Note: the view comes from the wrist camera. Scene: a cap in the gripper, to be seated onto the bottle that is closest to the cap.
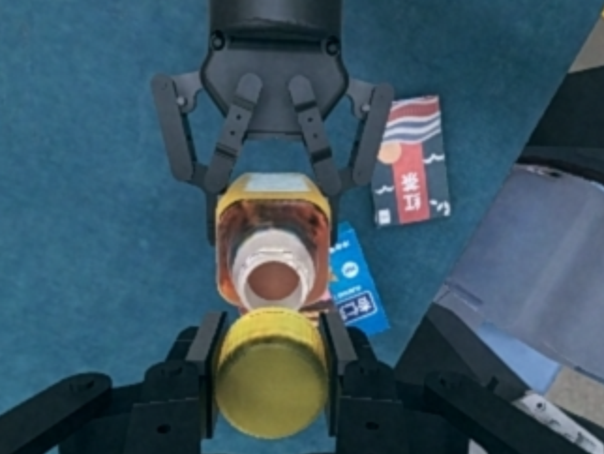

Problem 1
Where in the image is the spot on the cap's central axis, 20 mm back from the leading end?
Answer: [272, 390]
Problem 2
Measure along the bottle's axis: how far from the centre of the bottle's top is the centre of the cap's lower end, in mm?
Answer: 32.2 mm
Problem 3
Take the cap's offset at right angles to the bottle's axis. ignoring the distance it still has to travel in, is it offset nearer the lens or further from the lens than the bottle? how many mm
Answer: further from the lens, 9.5 mm
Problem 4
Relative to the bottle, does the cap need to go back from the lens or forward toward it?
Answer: Forward toward the lens, 9.5 mm.
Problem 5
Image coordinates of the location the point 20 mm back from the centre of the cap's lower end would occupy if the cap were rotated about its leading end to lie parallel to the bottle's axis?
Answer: [272, 385]
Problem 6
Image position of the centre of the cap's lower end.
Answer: [273, 351]
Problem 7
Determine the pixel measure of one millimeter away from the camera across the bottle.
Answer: 2.6
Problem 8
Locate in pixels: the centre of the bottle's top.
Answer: [273, 289]
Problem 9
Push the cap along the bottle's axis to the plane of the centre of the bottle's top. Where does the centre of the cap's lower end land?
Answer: [273, 313]
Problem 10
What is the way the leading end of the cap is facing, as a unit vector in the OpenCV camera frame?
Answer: [-0.07, -0.28, 0.96]
